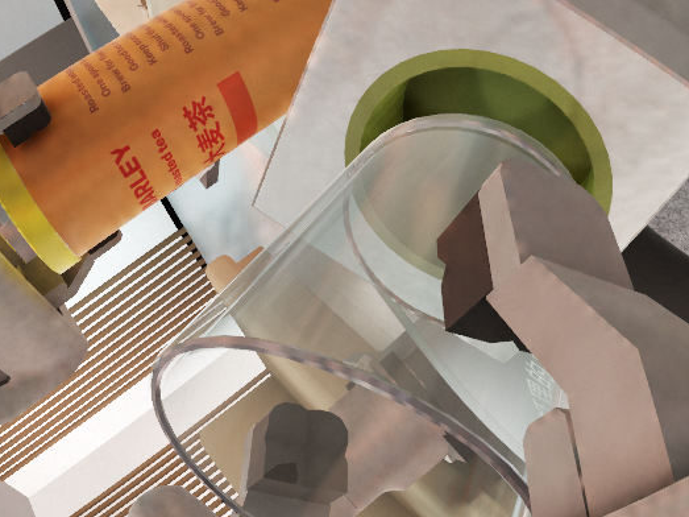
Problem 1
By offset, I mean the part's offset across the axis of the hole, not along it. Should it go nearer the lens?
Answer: No
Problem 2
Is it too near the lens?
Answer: Yes
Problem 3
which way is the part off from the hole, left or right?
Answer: right
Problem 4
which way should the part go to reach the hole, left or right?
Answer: left
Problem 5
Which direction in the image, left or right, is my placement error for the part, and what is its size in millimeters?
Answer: Right, 3.3 mm
